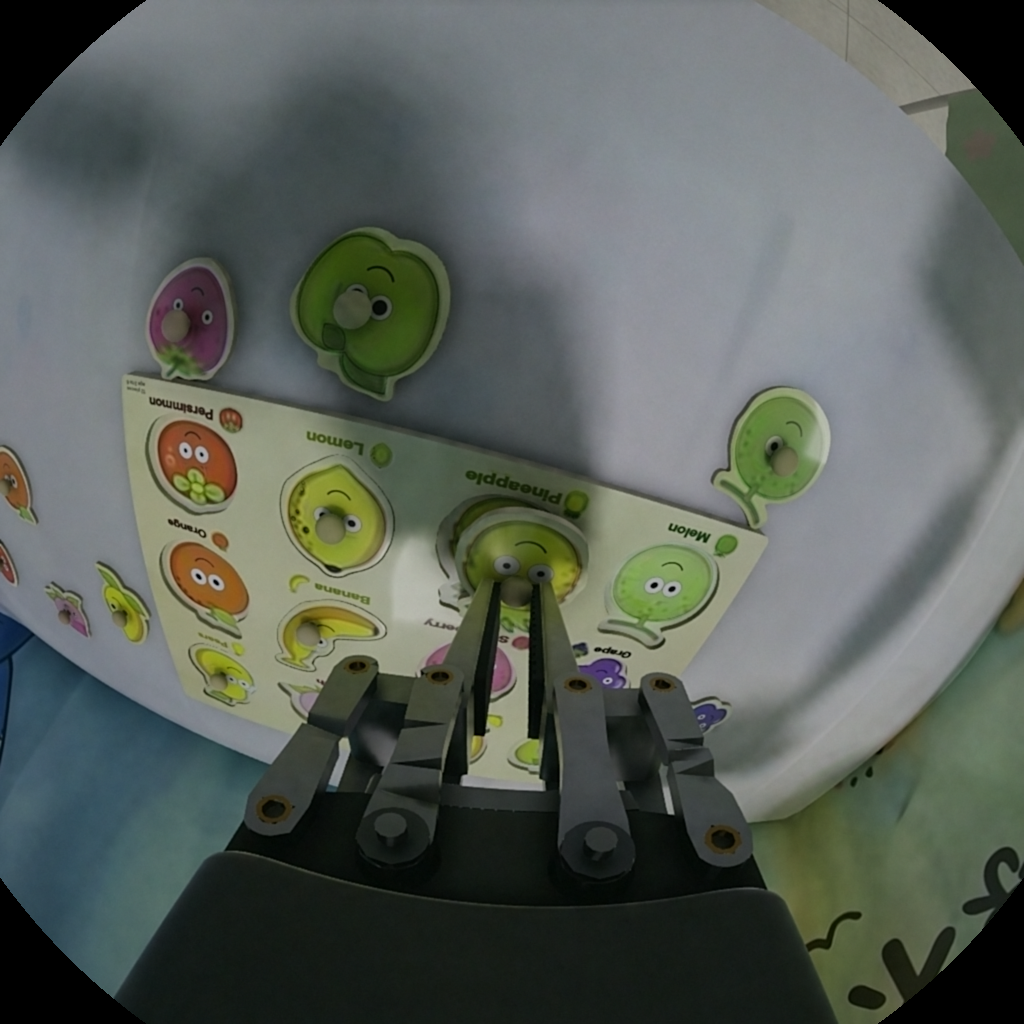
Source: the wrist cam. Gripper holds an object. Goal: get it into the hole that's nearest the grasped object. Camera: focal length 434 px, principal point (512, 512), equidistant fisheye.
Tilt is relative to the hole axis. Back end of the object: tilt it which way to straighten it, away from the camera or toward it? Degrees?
Toward the camera, 6°

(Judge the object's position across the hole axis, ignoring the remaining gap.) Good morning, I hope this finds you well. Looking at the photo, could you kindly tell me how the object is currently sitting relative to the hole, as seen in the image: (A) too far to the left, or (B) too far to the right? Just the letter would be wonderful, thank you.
B

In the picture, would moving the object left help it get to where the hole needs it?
Yes

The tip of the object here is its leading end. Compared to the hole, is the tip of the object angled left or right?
Right.

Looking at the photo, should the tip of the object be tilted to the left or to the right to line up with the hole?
To the left.

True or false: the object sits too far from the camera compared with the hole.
False

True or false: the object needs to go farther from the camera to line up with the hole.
True

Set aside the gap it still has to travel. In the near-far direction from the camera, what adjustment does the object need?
Move it farther from the camera.
